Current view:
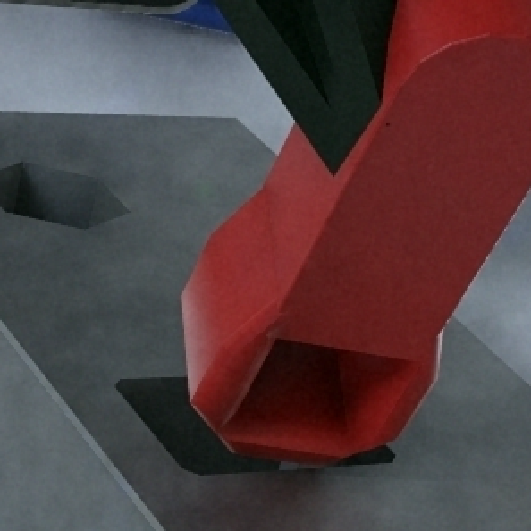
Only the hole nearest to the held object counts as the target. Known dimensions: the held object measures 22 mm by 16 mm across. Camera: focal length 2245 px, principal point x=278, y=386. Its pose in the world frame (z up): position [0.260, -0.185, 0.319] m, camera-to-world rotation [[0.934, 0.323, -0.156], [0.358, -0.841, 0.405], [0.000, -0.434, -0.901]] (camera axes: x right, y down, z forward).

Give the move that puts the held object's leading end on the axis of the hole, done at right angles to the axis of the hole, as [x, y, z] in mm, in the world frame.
[-1.2, 1.3, -1.0]

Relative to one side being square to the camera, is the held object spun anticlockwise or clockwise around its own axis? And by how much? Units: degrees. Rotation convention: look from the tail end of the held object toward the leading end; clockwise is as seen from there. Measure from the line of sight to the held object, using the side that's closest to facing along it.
27° anticlockwise

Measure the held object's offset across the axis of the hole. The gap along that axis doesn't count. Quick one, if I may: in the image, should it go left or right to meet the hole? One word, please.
left

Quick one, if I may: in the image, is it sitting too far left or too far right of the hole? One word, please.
right

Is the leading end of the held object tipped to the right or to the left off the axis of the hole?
left

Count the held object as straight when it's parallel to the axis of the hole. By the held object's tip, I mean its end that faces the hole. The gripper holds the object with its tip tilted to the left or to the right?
The tip is tilted to the left.

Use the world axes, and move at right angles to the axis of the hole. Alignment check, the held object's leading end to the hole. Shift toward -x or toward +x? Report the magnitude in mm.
1.2 mm -x

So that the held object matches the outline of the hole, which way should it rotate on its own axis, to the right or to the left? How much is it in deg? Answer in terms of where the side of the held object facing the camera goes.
16° right

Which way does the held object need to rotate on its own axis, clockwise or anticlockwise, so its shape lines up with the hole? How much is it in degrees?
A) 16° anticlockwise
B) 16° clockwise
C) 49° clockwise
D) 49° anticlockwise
A

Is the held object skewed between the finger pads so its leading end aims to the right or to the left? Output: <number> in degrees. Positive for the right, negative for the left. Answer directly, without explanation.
0

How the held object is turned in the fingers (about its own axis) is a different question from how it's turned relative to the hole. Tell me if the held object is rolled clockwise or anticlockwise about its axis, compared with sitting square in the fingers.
clockwise

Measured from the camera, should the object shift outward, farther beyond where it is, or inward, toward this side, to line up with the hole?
Outward

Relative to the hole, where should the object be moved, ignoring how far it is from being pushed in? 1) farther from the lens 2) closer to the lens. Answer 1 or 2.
1

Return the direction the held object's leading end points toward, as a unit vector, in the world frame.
[-0.23, -0.35, -0.91]

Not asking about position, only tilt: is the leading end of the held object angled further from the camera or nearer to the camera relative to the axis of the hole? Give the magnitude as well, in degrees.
20° further
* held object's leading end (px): x=269, y=404
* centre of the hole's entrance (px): x=255, y=420
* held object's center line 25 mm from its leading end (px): x=360, y=242
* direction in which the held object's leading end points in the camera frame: [-0.34, 0.61, 0.71]
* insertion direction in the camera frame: [-0.23, 0.87, 0.44]
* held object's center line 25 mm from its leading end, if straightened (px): x=327, y=179
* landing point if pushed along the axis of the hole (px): x=262, y=431
